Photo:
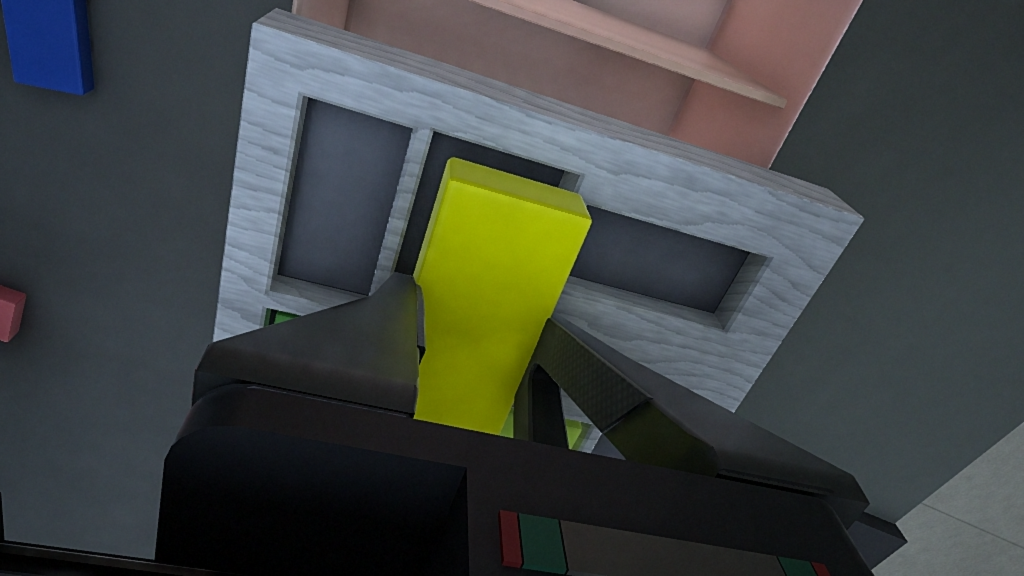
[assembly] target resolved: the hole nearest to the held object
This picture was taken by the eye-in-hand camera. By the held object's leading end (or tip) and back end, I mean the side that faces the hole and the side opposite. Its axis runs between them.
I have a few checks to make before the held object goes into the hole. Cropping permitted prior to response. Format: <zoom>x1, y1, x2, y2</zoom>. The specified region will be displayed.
<zoom>110, 10, 650, 550</zoom>
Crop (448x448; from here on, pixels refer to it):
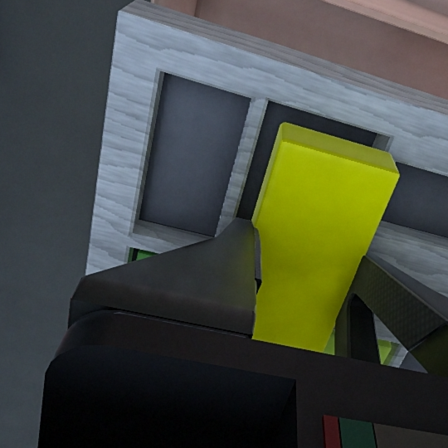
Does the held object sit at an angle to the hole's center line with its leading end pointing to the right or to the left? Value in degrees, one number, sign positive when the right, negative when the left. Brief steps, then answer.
Leading end at (302, 234)
10 mm back along its center line: (304, 255)
If it were straight, that would be at (303, 255)
The difference has a component of 0.4 px to the right
At about 3.97 px/mm, that's 0.4 / 3.97 = 0.1 mm
Its back end leans asin(0.1 / 10) = 1° that way, so its leading end points to the left
=> -1
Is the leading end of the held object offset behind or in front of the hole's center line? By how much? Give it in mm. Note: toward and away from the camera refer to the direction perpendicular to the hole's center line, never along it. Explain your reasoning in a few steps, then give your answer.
Leading end at (302, 234), hole at (295, 223)
Gap along the axis ≈ 2.7 mm
Pushed straight in, it lands at (302, 229)
Its miss has a component of 6.5 px away from the viewer
Scale that way ≈ 3.15 px/mm
Offset = 6.5 / 3.15 = 2.1 mm
=> 2.1 mm behind
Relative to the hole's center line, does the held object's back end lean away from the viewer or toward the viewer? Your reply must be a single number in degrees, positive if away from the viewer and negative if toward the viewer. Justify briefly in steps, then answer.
Leading end at (302, 234)
10 mm back along its center line: (304, 255)
If it were straight, that would be at (303, 255)
The difference has a component of 0.5 px toward the viewer
At about 3.27 px/mm, that's 0.5 / 3.27 = 0.2 mm
Its back end leans asin(0.2 / 10) = 1° that way, so its leading end points away from the viewer
=> -1
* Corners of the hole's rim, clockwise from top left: (266, 98), (393, 136), (317, 319), (211, 296)
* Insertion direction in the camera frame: [-0.07, -0.53, 0.85]
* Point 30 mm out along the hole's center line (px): (296, 292)
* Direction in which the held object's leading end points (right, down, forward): [-0.08, -0.51, 0.86]
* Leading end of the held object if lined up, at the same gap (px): (295, 228)
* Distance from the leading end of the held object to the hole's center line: 2.8 mm
